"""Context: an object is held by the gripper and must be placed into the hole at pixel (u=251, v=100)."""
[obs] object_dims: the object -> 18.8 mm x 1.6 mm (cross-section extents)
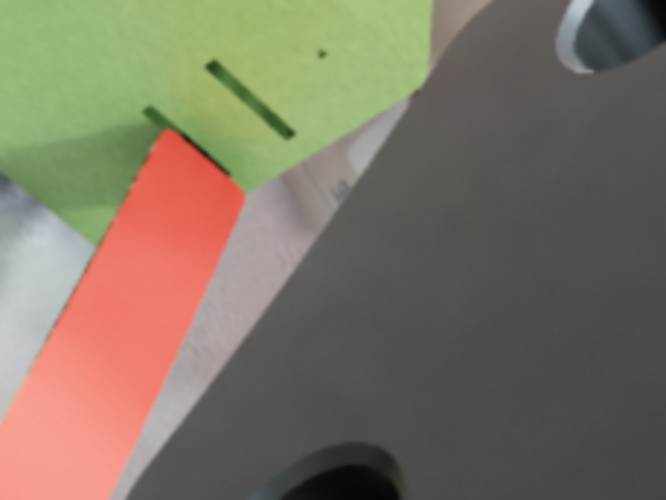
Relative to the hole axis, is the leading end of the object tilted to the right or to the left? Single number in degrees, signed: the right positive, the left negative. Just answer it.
6
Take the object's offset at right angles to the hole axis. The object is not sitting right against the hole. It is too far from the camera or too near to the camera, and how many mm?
Too far from the camera, by 12.8 mm.
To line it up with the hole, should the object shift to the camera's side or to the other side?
the camera's side
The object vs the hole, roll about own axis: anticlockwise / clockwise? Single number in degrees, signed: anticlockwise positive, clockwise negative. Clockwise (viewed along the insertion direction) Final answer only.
6
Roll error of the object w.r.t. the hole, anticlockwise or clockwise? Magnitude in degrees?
anticlockwise, 6°
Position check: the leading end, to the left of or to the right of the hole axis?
left
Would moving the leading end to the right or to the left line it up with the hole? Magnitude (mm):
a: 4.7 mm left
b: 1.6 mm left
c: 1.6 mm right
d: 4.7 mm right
d
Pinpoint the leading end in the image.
(205, 161)
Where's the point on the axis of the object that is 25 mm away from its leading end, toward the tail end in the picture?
(156, 262)
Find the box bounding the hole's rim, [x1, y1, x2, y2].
[203, 58, 297, 140]
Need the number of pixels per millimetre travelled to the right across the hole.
6.0
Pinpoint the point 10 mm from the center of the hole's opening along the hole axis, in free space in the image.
(240, 140)
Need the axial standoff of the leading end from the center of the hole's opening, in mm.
3.9 mm
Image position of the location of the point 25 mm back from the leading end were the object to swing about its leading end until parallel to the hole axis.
(172, 269)
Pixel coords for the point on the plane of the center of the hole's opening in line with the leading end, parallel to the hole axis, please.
(209, 146)
